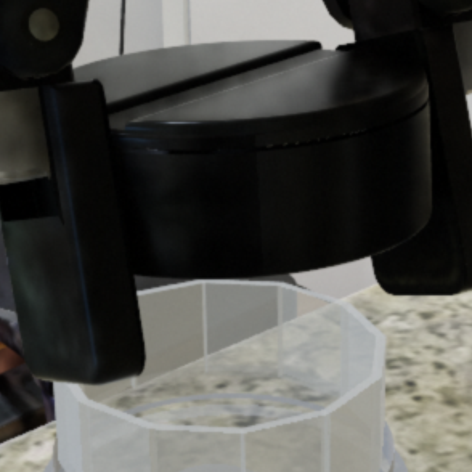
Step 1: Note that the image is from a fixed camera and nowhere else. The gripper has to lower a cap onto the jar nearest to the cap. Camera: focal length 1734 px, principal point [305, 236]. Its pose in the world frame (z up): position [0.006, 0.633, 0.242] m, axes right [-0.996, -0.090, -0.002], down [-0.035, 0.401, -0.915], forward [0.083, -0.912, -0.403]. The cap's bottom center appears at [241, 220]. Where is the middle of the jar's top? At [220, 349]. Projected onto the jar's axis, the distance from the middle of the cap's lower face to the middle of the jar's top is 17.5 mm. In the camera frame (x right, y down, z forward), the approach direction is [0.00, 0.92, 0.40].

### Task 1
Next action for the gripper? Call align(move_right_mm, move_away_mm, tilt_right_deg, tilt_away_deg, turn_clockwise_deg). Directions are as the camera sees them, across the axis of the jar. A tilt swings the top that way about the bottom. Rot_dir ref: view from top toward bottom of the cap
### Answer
align(-3.2, -5.2, 2, -7, 0)
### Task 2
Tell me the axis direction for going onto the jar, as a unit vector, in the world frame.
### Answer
[0.00, 0.00, -1.00]
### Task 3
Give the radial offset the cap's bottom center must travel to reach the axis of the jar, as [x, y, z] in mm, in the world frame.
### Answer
[2.5, 5.6, 0.0]
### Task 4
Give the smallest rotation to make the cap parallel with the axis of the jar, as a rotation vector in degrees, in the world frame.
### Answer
[-6, -3, 0]
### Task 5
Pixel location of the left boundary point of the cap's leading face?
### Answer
[49, 231]
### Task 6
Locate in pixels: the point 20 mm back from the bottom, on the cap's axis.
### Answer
[232, 79]
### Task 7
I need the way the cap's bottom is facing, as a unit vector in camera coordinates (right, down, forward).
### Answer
[0.05, 0.95, 0.30]
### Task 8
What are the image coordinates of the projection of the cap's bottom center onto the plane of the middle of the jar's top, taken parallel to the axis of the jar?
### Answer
[243, 331]
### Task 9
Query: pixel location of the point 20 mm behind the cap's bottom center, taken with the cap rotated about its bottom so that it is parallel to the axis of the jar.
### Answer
[238, 83]
